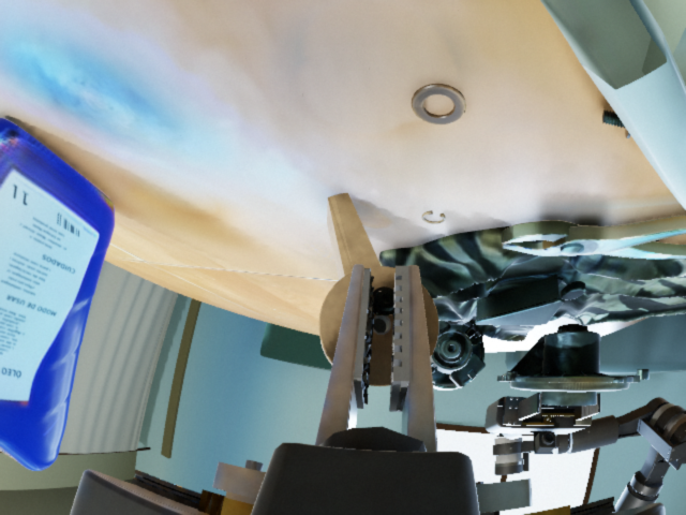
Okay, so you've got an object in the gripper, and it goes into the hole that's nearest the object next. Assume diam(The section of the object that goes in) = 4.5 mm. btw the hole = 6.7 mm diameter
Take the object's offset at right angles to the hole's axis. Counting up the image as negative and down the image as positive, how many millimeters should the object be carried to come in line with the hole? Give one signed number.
+3 mm
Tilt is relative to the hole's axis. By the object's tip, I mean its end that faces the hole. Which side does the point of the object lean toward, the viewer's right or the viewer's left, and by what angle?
The viewer's left, 5°
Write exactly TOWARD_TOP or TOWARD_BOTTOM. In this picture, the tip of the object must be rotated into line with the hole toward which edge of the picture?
TOWARD_TOP
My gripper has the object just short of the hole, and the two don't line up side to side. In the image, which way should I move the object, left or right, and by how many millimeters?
Right, 4 mm
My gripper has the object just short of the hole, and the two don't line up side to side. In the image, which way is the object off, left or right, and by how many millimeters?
Left, 4 mm
